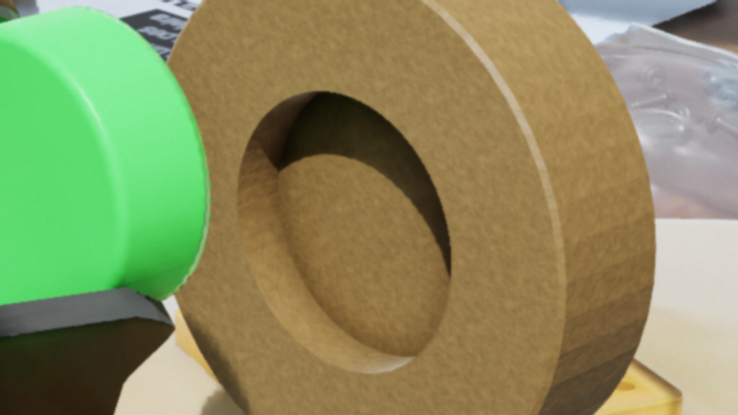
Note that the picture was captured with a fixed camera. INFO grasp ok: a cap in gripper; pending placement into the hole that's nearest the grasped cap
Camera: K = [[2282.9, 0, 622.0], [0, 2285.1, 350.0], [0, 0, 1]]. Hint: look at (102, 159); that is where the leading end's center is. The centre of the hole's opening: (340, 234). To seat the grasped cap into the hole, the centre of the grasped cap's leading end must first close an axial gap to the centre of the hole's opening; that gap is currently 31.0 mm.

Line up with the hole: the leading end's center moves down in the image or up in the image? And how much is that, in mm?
Down, 16.1 mm
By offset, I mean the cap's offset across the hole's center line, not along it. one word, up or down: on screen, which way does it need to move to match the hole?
down
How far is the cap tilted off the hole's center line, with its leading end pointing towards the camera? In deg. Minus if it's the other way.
+1
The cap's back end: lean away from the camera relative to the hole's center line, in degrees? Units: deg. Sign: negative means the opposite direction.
+1
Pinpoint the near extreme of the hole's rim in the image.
(442, 205)
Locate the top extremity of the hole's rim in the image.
(295, 95)
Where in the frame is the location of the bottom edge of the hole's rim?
(385, 371)
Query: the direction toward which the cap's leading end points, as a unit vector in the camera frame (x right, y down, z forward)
[0.60, -0.29, 0.75]
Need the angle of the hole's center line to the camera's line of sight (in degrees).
46°
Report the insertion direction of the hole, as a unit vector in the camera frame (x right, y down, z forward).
[0.59, -0.28, 0.76]
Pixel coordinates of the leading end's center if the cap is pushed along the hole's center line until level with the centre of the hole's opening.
(303, 103)
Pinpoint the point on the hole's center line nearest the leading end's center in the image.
(145, 302)
